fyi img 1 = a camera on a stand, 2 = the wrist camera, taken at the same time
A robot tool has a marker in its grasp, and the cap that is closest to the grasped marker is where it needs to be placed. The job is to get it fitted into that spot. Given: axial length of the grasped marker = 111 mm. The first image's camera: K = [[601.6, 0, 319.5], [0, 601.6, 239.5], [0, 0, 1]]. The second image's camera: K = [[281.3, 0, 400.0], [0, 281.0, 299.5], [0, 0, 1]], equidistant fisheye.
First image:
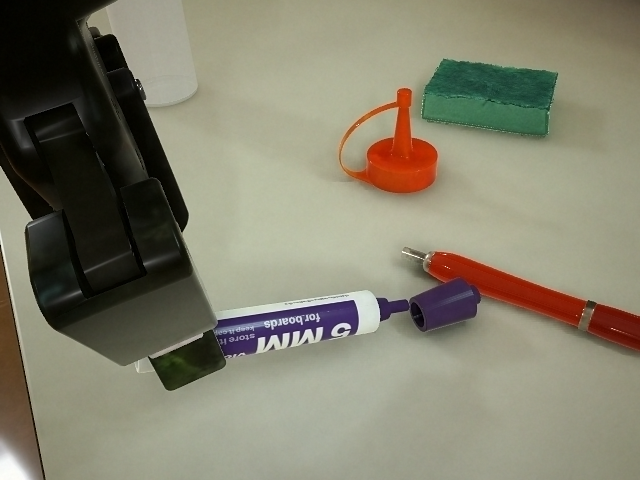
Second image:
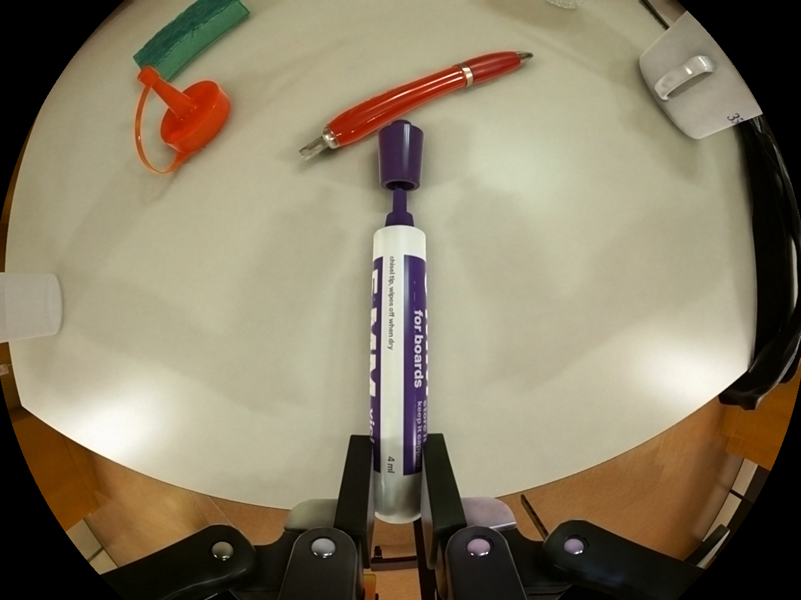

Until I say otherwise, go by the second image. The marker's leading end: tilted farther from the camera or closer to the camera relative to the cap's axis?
Farther

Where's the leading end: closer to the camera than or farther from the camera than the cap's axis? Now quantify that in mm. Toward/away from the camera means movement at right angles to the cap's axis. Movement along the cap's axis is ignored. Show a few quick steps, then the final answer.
The second image: leading end at (399, 188), cap at (400, 186)
The first image: leading end at (409, 304), cap at (417, 314)
Let g be the gap along the axis, d the offset away from the second image's camera, and s the offset to the right in the second image
s ≈ -0.1 mm
In the second image it looks 0.8 mm out along the axis: 0.93 g + 0.36 d = 0.8
In the first image it looks -5.1 mm across the axis (down is positive): 0.65 d + 0.76 s = -5.1
Solving: g = 3.9 mm, d = -7.7 mm
=> 7.7 mm closer
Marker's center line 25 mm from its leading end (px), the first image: (356, 313)
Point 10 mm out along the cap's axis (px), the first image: (396, 322)
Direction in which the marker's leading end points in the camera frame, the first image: [0.91, -0.09, 0.41]
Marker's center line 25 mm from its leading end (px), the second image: (399, 252)
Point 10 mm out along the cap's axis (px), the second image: (399, 210)
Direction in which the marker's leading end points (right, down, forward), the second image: [0.00, -0.98, 0.19]
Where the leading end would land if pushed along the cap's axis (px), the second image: (400, 178)
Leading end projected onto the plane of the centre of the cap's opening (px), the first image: (417, 301)
